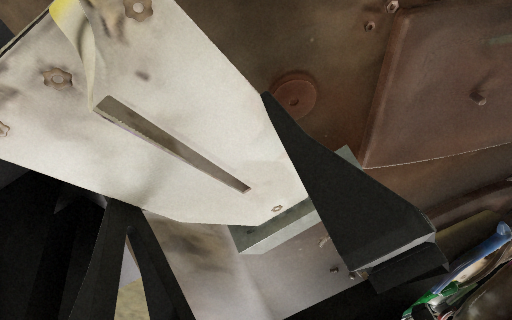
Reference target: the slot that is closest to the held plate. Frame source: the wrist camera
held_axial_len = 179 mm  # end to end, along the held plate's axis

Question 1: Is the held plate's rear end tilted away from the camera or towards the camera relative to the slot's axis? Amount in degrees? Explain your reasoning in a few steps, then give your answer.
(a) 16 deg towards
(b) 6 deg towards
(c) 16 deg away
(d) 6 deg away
Leading end at [283, 210]
50 mm back along its center line: [244, 189]
If it were straight, that would be at [250, 199]
The difference has a component of 9.5 px away from the camera
At about 1.69 px/mm, that's 9.5 / 1.69 = 5.6 mm
Its rear end leans asin(5.6 / 50) = 6° that way, so its leading end points towards the camera
Answer: d
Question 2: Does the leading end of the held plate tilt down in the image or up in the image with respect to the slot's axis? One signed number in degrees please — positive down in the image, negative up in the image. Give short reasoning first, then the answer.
Leading end at [283, 210]
50 mm back along its center line: [244, 189]
If it were straight, that would be at [250, 199]
The difference has a component of 8.1 px up in the image
At about 1.92 px/mm, that's 8.1 / 1.92 = 4.2 mm
Its rear end leans asin(4.2 / 50) = 5° that way, so its leading end points down in the image
Answer: +5
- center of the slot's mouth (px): [285, 211]
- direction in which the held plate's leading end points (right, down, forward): [0.48, 0.35, 0.80]
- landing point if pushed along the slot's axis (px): [285, 211]
